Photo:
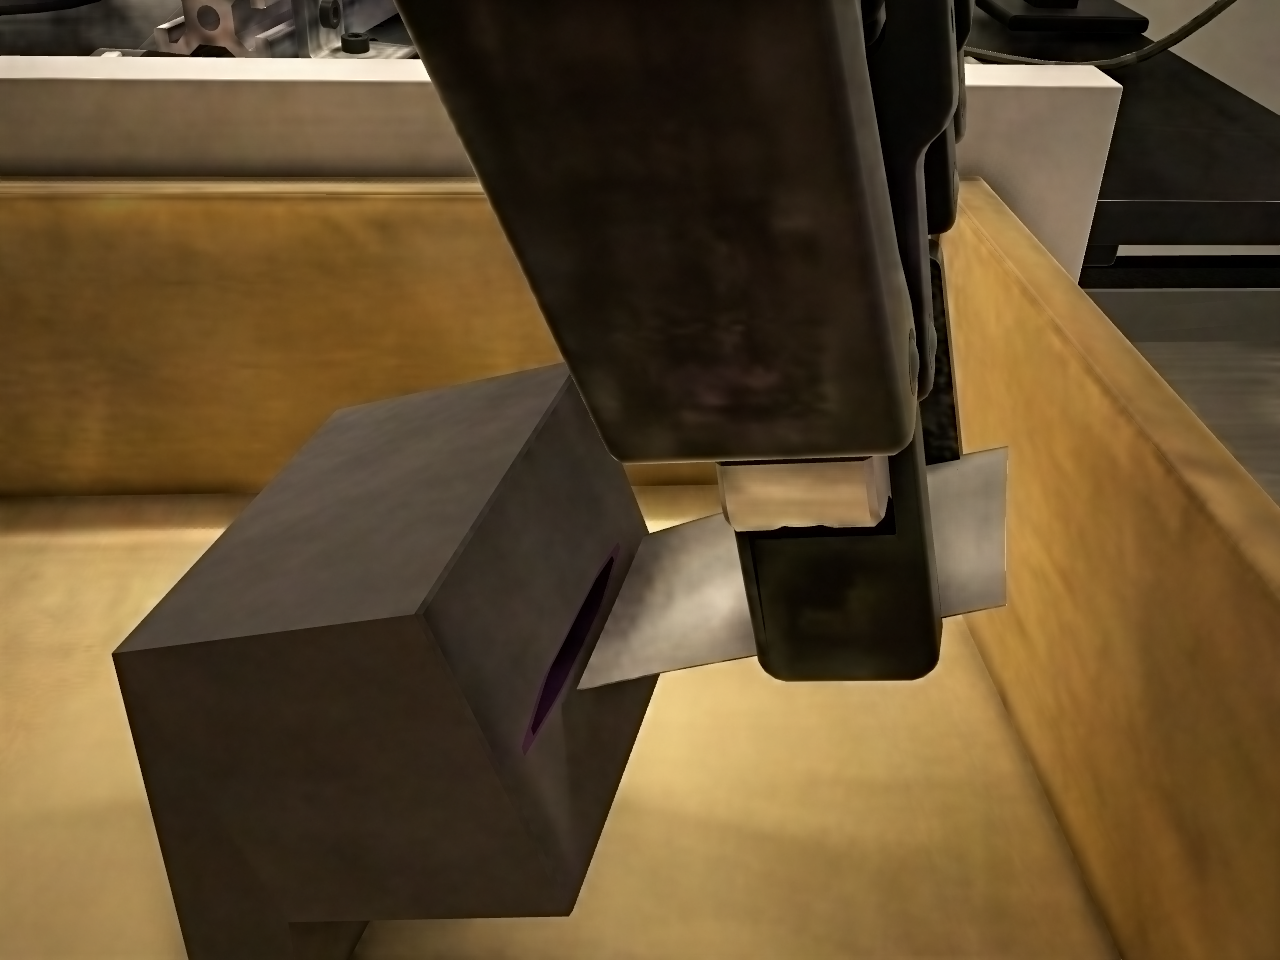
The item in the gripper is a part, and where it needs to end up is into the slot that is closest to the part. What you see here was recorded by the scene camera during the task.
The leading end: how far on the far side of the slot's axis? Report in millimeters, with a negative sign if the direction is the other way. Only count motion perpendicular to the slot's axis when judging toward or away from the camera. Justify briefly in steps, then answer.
Leading end at (610, 607), slot at (576, 637)
Gap along the axis ≈ 1.7 mm
Pushed straight in, it lands at (600, 609)
Its miss has a component of 26.9 px farther from the camera
Scale that way ≈ 3.01 px/mm
Offset = 26.9 / 3.01 = 8.9 mm
Final answer: 8.9

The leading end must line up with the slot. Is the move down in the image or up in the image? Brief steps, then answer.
Leading end at (610, 607), slot at (576, 637)
Gap along the axis ≈ 1.7 mm
Pushed straight in, it lands at (600, 609)
Its miss has a component of 25.5 px up in the image
Scale that way ≈ 6.96 px/mm
Offset = 25.5 / 6.96 = 3.7 mm
Final answer: down

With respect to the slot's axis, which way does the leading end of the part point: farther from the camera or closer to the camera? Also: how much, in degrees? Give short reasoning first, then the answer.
If it were straight, the part would be seen about 65° from end-on
It's seen about 65° from end-on
Its rear end leans 65 - 65 = 0°
Final answer: 0 degrees

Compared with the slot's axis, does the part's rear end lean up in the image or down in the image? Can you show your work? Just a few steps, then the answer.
Leading end at (610, 607)
50 mm back along its center line: (943, 528)
If it were straight, that would be at (951, 565)
The difference has a component of 37.9 px up in the image
At about 7.59 px/mm, that's 37.9 / 7.59 = 5.0 mm
Its rear end leans asin(5.0 / 50) = 6° that way, so its leading end points down in the image
Final answer: up

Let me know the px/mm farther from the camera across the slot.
3.2

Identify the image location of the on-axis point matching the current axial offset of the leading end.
(587, 636)

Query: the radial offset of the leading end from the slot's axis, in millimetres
9.7 mm
